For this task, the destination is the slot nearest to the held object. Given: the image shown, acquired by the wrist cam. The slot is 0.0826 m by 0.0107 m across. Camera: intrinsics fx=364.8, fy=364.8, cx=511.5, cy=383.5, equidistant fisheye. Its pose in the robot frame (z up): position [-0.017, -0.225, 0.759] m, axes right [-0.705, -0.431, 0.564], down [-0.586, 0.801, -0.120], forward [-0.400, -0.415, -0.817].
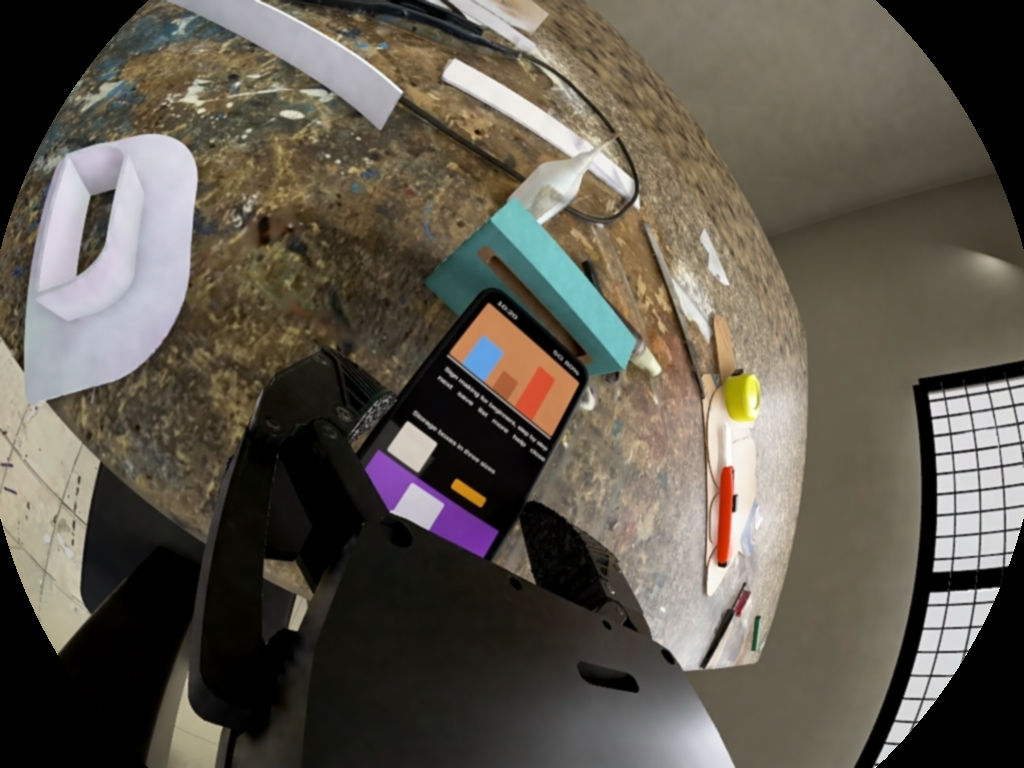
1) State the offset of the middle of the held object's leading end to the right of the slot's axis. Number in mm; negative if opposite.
8.0

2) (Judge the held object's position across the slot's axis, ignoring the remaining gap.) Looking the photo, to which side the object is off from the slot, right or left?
Right

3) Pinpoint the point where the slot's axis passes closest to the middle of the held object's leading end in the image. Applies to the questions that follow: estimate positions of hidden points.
[530, 321]

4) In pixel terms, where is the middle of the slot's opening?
[538, 309]

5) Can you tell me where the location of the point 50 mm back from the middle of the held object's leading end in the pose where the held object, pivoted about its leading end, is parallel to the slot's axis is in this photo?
[498, 398]

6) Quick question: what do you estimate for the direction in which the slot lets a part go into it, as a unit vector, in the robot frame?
[-0.06, -1.00, 0.00]

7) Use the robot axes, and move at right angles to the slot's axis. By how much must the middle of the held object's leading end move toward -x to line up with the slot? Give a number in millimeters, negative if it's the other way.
-8.0

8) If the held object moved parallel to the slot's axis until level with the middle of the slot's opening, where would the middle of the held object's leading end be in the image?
[549, 318]

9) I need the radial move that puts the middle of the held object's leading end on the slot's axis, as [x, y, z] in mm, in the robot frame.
[8.0, -0.5, -1.6]

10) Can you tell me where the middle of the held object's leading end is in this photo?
[541, 330]

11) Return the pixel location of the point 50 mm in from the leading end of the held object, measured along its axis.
[498, 398]

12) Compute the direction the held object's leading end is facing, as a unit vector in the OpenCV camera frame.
[0.48, -0.76, 0.44]

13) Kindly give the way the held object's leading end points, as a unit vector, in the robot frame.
[-0.07, -1.00, 0.00]

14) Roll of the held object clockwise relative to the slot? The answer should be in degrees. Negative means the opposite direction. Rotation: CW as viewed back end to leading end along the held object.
-8
